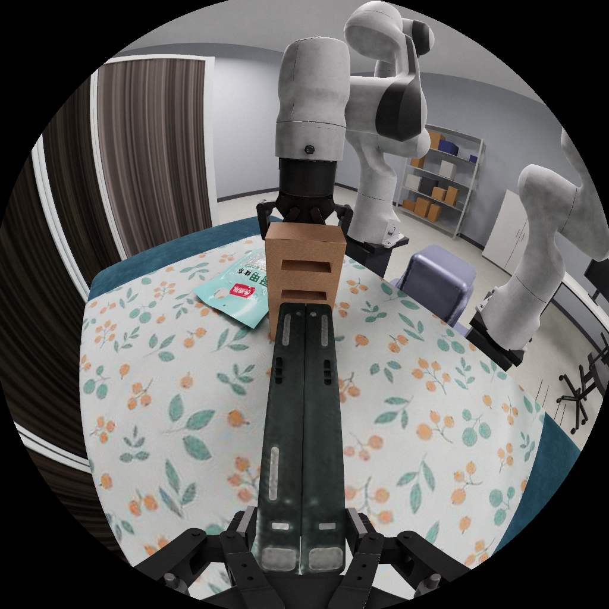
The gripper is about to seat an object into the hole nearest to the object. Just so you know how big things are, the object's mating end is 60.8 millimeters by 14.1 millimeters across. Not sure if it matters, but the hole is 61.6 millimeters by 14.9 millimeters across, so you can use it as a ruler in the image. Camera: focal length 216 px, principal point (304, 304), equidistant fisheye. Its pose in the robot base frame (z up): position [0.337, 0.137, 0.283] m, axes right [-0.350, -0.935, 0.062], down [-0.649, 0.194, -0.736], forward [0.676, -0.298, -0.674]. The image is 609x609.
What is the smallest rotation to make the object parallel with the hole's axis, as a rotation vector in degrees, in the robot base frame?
[0, 0, 0]

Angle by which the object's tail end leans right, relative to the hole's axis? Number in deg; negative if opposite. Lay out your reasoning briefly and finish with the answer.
Leading end at (305, 307)
50 mm back along its center line: (304, 339)
If it were straight, that would be at (305, 339)
The difference has a component of 0.4 px left
At about 0.95 px/mm, that's 0.4 / 0.95 = 0.4 mm
Its tail end leans asin(0.4 / 50) = 0° that way
Answer: 0

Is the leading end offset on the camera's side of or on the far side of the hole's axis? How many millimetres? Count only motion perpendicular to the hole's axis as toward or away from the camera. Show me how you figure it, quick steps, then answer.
Leading end at (305, 307), hole at (304, 294)
Gap along the axis ≈ 25.7 mm
Pushed straight in, it lands at (305, 293)
Its miss has a component of 1.2 px towards the camera
Scale that way ≈ 0.59 px/mm
Offset = 1.2 / 0.59 = 2.0 mm
Answer: 2.0 mm to the camera's side

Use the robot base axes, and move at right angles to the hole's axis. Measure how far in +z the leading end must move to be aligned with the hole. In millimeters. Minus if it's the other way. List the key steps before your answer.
Move right ≈ -2.0 mm, along [-0.36, -0.93, 0.05]
Move away from the camera ≈ 2.0 mm, along [-0.02, -0.05, -1.00]
z: -2.0 × 0.05 + 2.0 × -1.0 = -2.1 mm
Answer: -2.1

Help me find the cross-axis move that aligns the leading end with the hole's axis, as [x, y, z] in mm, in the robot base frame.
[0.7, 1.7, -2.1]

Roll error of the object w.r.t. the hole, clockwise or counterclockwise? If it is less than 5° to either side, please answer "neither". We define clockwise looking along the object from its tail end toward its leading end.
neither

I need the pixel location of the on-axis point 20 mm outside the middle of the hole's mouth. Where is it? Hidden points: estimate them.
(303, 305)

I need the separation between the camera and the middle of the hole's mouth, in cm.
28.4 cm

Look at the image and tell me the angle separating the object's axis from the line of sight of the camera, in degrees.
43

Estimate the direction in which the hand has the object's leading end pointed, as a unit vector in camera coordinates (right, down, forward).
[0.02, -0.67, 0.74]
